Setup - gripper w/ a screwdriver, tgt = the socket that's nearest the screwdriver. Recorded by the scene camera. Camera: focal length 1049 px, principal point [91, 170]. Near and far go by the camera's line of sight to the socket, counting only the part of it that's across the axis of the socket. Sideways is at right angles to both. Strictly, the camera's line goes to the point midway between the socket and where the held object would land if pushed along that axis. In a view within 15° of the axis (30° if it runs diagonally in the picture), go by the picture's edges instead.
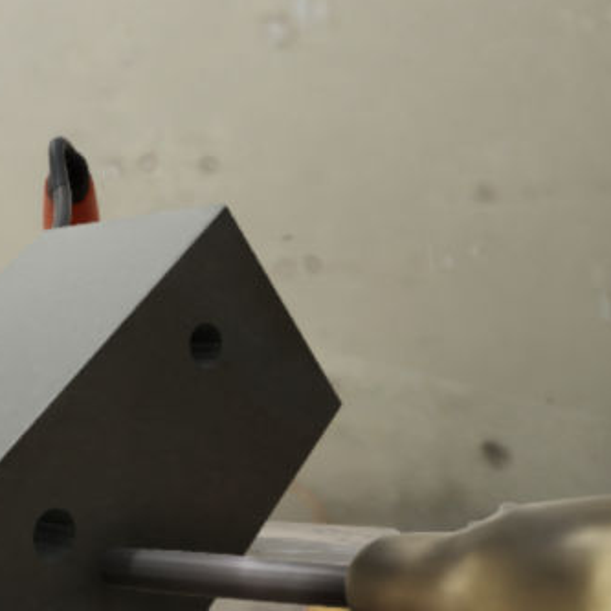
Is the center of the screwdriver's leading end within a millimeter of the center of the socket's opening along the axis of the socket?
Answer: yes
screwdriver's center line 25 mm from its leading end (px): [266, 579]
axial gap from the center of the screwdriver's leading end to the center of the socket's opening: 1 mm
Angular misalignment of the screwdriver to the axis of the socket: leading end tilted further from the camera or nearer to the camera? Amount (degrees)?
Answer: 3° nearer
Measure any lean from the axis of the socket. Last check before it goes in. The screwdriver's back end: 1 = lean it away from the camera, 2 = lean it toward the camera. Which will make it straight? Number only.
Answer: 2
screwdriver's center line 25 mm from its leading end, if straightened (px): [256, 603]
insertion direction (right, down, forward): [-0.63, 0.13, 0.77]
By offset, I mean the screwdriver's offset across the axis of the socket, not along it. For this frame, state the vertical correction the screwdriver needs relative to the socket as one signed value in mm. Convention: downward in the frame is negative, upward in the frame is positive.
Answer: +2 mm
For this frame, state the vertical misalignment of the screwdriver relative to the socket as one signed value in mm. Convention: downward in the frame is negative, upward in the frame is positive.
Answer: -2 mm
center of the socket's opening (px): [54, 534]
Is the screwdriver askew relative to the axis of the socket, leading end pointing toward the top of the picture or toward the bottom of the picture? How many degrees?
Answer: 6° down
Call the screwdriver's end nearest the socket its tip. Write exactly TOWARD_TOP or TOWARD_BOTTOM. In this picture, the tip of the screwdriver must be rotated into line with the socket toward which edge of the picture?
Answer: TOWARD_TOP
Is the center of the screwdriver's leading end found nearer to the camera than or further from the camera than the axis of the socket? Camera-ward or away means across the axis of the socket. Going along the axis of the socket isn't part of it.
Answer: further
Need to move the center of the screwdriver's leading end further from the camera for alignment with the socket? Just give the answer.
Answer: no
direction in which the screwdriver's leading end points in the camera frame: [-0.68, 0.21, 0.70]
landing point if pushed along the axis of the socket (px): [103, 565]
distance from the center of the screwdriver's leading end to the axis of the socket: 9 mm
